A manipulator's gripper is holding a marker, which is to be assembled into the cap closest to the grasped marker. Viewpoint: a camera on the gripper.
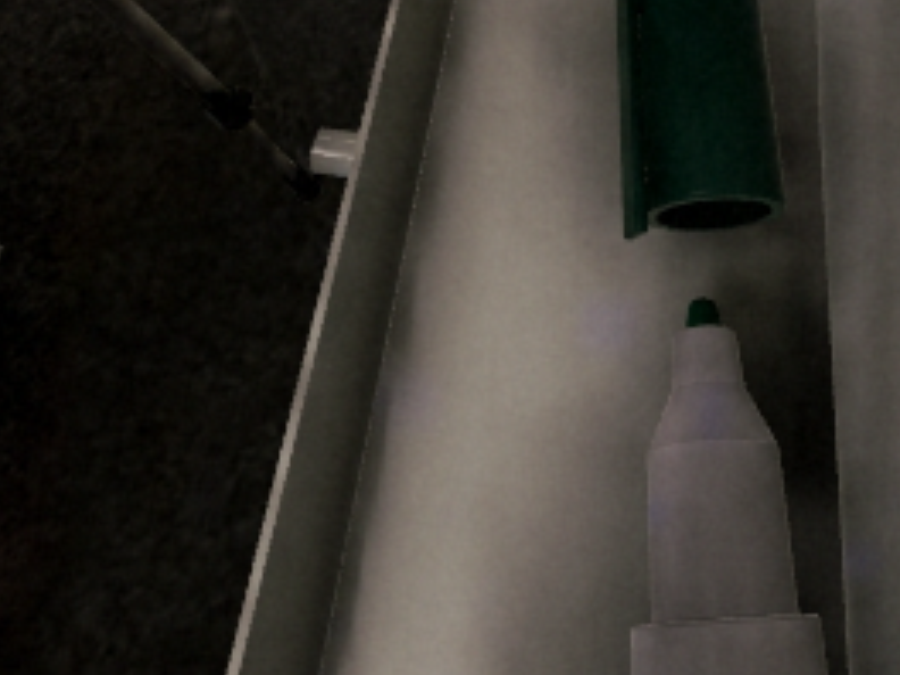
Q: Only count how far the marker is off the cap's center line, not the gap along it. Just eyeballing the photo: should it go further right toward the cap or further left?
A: It should go further right.
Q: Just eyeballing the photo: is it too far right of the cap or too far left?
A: It's too far left.
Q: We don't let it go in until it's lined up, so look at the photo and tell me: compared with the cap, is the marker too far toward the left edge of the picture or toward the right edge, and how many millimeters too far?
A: Toward the left edge, 2.2 mm
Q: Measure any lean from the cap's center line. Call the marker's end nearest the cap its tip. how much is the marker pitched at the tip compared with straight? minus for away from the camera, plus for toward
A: -11°
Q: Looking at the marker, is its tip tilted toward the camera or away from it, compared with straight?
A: away
